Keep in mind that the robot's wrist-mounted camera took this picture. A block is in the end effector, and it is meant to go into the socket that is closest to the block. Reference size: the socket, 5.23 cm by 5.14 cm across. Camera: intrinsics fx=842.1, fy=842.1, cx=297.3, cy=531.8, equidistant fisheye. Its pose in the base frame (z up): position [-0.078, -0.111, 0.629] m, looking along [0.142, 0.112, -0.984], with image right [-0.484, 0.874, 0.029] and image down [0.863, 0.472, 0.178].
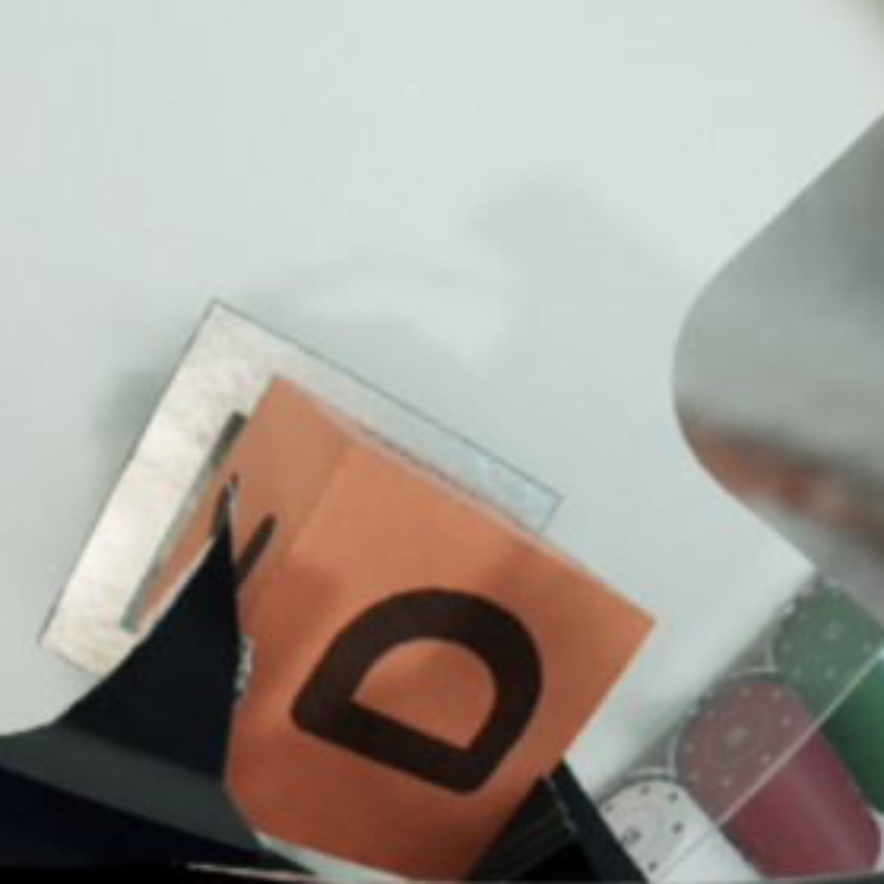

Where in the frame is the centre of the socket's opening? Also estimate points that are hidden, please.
[285, 581]
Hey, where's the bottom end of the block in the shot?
[325, 561]
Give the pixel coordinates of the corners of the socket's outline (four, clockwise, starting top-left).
[232, 408], [456, 533], [334, 737], [116, 627]
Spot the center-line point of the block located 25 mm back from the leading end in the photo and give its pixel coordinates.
[362, 621]
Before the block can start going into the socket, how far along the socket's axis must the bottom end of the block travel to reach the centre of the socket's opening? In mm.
Can't tell exactly from nearly end-on: probably 7 to 25 mm. A side view would settle it.
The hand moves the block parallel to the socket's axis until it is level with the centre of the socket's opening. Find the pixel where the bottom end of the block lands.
[318, 537]
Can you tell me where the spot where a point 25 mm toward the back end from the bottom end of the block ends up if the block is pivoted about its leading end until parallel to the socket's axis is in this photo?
[335, 596]
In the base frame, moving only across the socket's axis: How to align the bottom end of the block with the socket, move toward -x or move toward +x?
+x
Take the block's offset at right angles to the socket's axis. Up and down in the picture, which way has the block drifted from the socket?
Up
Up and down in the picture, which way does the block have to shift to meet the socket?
Down
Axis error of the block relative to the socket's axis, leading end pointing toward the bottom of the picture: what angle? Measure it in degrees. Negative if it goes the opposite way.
-9
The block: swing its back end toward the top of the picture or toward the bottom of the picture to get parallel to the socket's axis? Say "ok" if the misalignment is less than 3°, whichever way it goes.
Up
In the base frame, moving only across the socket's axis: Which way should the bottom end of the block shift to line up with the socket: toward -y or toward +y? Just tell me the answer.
-y
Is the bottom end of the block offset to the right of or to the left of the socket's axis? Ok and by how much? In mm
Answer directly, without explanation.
6.8 mm right
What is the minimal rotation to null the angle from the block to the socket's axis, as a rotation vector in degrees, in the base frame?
[13, -3, 0]
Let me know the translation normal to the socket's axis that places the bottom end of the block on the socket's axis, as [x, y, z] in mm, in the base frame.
[11.2, -1.5, 0.0]
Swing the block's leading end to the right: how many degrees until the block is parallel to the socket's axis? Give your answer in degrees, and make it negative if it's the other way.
9
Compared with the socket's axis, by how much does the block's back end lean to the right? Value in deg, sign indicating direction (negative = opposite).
9
